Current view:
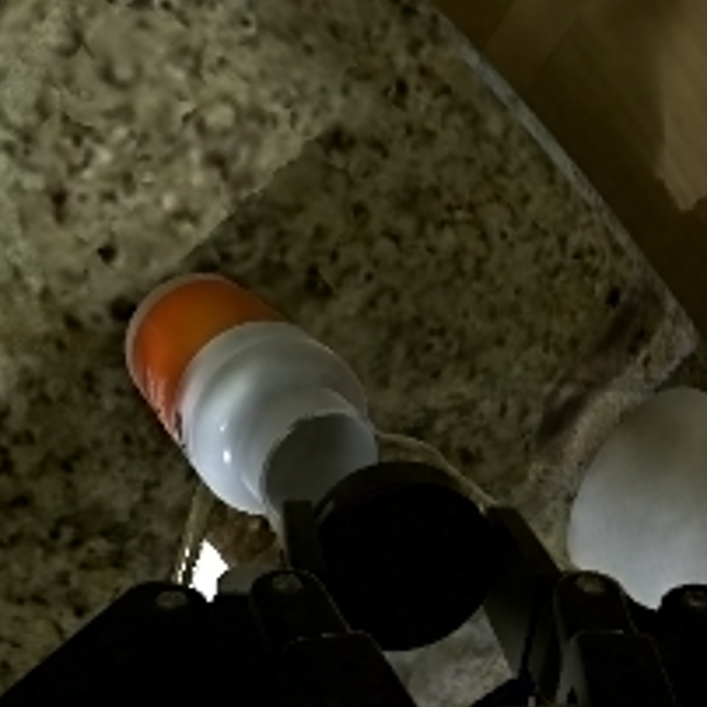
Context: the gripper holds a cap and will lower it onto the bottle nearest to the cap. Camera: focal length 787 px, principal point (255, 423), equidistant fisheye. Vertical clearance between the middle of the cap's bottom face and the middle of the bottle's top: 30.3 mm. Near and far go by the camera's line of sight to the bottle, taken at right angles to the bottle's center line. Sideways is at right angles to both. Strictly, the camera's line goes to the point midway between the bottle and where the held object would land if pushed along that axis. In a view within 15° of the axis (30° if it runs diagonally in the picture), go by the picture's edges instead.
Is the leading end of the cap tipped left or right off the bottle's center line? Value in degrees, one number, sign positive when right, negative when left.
10
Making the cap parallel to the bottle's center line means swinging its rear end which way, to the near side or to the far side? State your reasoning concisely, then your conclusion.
Leading end at (392, 543)
10 mm back along its center line: (401, 564)
If it were straight, that would be at (416, 567)
The difference has a component of 10.1 px to the near side
At about 3.09 px/mm, that's 10.1 / 3.09 = 3.3 mm
Its rear end leans asin(3.3 / 10) = 19° that way, so its leading end points to the far side
=> Far side
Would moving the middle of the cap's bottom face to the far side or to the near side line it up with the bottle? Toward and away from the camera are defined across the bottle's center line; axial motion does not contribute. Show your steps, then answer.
Leading end at (392, 543), bottle at (323, 471)
Gap along the axis ≈ 30.3 mm
Pushed straight on, it lands at (330, 480)
Its miss has a component of 11.4 px to the far side
Scale that way ≈ 3.07 px/mm
Offset = 11.4 / 3.07 = 3.7 mm
=> Near side
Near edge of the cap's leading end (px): (337, 480)
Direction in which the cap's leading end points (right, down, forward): [-0.03, -0.31, 0.95]
